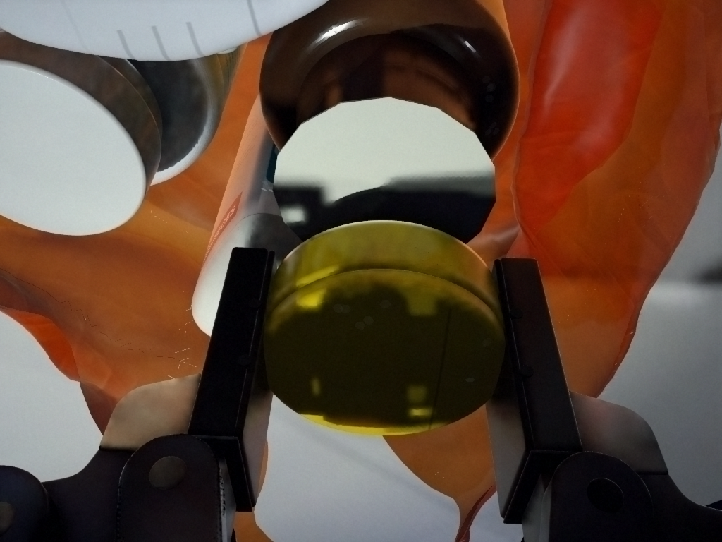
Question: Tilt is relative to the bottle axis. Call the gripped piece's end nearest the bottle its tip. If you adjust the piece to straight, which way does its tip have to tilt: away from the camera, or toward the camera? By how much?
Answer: Toward the camera, 2 degrees

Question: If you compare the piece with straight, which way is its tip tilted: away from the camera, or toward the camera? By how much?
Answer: Away from the camera, 2 degrees

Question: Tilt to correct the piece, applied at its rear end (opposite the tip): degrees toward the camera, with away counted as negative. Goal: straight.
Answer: -2°

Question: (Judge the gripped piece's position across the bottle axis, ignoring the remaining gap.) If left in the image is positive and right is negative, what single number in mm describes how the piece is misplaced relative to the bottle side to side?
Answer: -0.7 mm

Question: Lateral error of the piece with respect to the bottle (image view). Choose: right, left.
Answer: Right

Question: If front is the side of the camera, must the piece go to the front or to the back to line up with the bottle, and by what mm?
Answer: To the front, 17.7 mm.

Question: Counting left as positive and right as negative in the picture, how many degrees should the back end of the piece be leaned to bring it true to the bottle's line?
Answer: 2°

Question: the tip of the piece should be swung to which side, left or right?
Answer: right
